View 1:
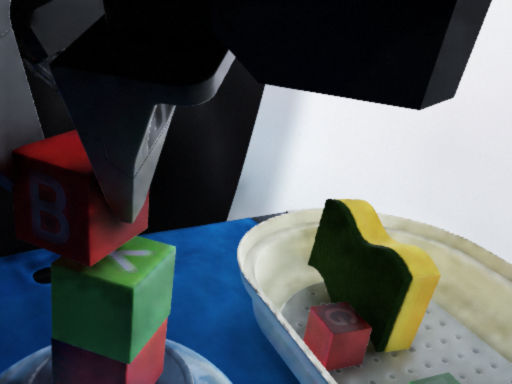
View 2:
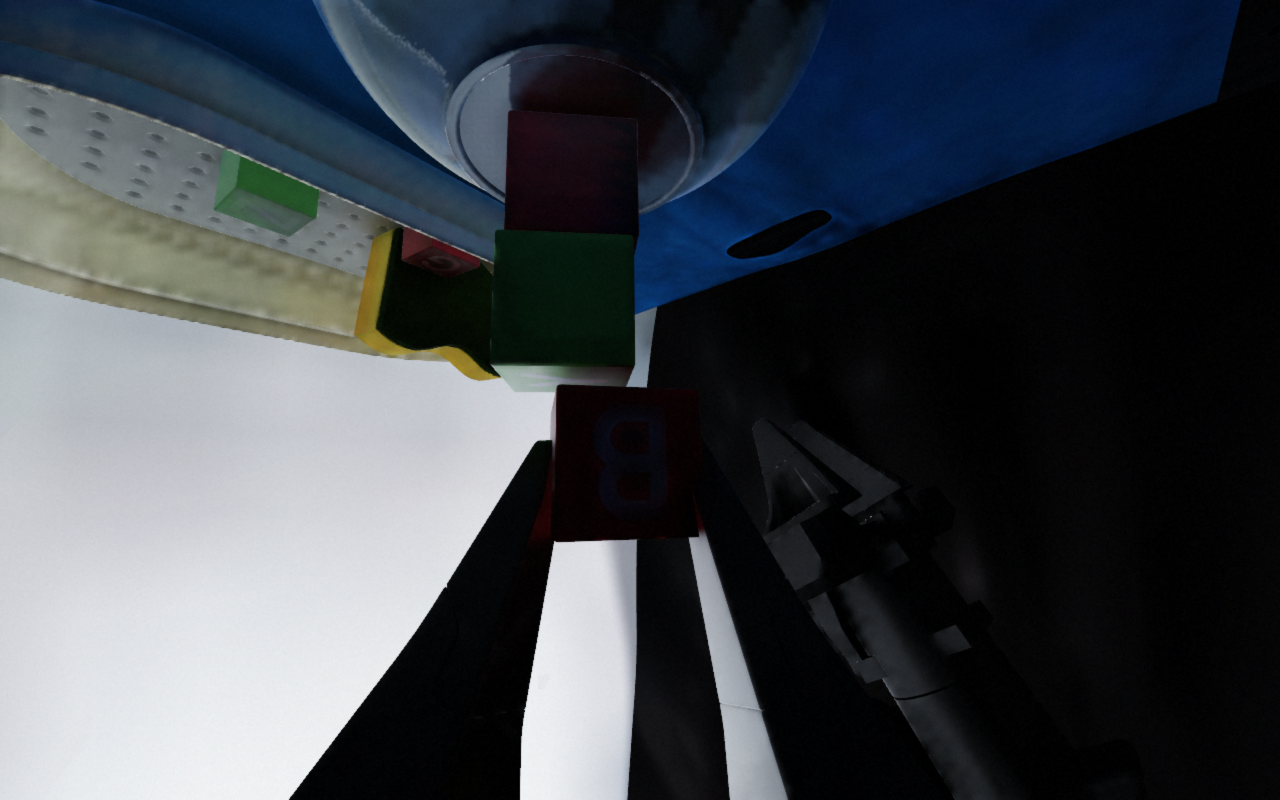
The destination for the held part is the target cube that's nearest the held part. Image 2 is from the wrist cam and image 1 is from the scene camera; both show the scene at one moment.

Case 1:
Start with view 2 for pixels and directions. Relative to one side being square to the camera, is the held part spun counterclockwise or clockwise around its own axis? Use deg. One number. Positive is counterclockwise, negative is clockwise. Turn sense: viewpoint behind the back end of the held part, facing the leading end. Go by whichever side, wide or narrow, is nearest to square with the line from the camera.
-10
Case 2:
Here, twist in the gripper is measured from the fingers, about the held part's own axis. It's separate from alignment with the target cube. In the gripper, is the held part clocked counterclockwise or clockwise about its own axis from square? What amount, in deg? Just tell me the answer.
12° clockwise
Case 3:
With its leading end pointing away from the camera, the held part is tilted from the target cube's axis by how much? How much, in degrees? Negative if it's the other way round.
2
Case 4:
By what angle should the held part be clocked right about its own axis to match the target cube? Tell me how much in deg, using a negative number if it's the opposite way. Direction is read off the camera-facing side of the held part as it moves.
-7
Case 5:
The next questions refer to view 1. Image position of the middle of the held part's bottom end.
[85, 233]
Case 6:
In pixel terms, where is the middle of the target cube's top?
[117, 253]
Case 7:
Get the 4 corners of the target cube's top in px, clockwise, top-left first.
[49, 262], [103, 225], [177, 245], [134, 288]
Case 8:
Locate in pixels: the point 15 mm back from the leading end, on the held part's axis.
[84, 192]
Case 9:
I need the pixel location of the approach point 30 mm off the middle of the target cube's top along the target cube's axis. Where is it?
[120, 168]
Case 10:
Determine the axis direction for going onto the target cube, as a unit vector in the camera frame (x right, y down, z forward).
[-0.14, 0.92, 0.37]
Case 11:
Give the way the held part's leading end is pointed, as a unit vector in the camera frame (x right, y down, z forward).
[-0.13, 0.90, 0.41]
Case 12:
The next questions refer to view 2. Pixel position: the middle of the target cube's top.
[566, 381]
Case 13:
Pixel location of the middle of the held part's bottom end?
[617, 401]
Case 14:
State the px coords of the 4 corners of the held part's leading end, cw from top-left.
[556, 382], [700, 388], [662, 414], [550, 411]
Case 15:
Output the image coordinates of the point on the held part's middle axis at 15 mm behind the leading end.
[618, 466]
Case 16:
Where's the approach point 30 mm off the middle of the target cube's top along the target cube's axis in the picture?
[564, 514]
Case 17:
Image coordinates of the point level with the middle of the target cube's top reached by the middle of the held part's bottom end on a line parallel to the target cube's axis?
[617, 381]
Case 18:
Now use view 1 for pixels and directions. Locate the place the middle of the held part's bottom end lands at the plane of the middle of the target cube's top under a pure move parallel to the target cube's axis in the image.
[84, 245]
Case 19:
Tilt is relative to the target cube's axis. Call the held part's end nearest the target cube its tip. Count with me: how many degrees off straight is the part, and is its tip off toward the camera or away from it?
2 degrees, away from the camera.
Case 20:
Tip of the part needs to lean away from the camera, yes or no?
No
